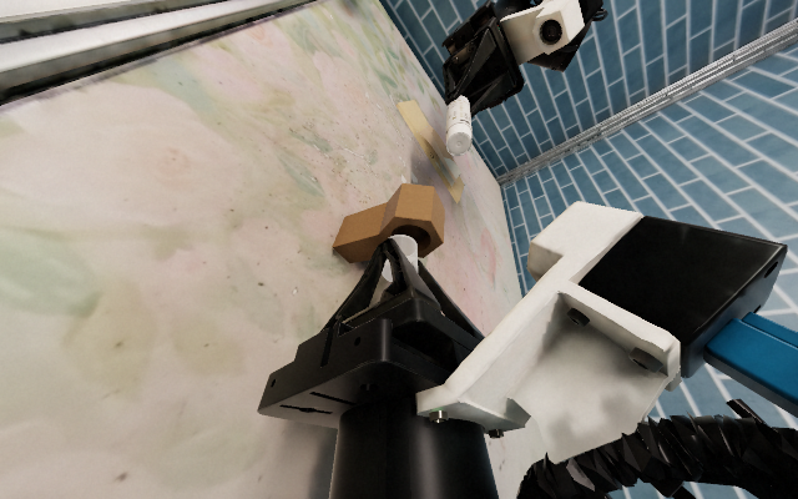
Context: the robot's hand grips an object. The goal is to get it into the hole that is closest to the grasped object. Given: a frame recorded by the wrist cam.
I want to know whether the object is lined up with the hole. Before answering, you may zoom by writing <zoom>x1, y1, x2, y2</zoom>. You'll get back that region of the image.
<zoom>320, 180, 450, 310</zoom>
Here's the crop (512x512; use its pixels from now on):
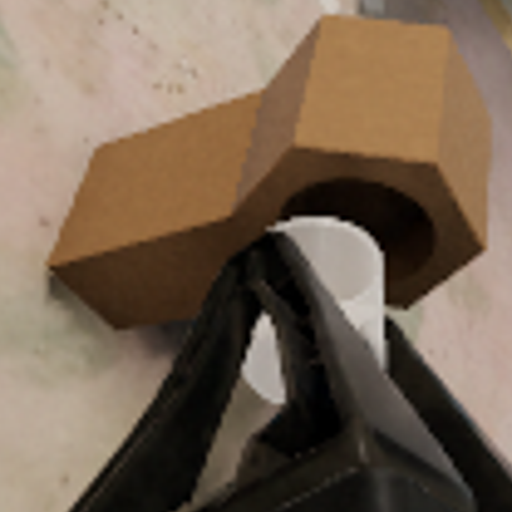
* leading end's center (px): (315, 265)
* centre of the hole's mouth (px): (355, 235)
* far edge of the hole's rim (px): (346, 283)
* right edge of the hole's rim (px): (434, 248)
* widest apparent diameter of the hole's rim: 160 px
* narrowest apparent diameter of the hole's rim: 105 px
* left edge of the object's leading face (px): (249, 259)
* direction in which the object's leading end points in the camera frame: [0.02, -0.72, 0.70]
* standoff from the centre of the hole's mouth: 7 mm
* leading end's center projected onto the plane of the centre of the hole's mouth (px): (321, 237)
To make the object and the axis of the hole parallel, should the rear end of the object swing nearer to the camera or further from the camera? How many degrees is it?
further, 6 deg
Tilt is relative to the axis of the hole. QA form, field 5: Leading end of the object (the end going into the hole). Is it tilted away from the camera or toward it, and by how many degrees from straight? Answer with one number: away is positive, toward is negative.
6°
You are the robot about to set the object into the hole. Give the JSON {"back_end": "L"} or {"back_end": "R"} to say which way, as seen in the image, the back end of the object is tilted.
{"back_end": "R"}
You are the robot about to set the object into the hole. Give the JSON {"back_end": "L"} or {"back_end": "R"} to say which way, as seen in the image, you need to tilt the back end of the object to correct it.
{"back_end": "L"}
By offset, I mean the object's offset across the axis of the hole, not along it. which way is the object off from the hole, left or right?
left
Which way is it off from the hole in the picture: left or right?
Left
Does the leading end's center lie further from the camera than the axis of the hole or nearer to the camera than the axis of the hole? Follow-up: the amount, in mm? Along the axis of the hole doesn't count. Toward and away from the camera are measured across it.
further, 2 mm
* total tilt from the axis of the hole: 9 deg
